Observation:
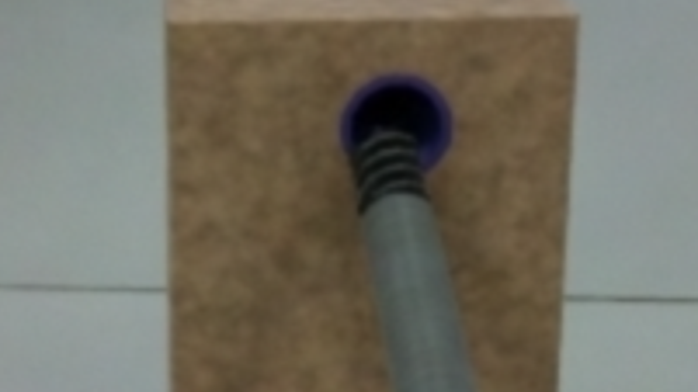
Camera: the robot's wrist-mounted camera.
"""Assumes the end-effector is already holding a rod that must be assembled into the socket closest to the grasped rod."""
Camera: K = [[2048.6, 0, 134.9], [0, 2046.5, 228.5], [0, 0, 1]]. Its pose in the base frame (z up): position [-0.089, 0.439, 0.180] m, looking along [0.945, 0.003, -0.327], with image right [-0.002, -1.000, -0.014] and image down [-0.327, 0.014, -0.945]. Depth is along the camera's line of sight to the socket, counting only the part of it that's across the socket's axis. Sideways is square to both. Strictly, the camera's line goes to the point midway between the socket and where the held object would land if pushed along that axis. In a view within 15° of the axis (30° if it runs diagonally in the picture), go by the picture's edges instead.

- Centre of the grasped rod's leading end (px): x=381, y=143
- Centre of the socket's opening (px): x=396, y=128
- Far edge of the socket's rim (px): x=413, y=169
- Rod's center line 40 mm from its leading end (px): x=423, y=337
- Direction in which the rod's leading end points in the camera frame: [-0.05, -0.66, 0.75]
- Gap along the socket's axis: 0.0047 m
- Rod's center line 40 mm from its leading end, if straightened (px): x=417, y=234
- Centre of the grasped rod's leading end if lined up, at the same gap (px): x=400, y=137
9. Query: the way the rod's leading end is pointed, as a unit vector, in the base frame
[0.92, 0.04, 0.38]
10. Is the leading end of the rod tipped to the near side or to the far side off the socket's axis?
Near side
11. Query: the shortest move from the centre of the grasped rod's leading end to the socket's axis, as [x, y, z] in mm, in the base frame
[0.0, -2.8, 0.8]
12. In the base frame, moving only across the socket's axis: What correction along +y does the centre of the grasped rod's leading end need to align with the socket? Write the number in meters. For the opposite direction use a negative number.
-0.0028
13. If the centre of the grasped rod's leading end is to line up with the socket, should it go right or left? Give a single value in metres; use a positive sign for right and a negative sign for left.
0.0029
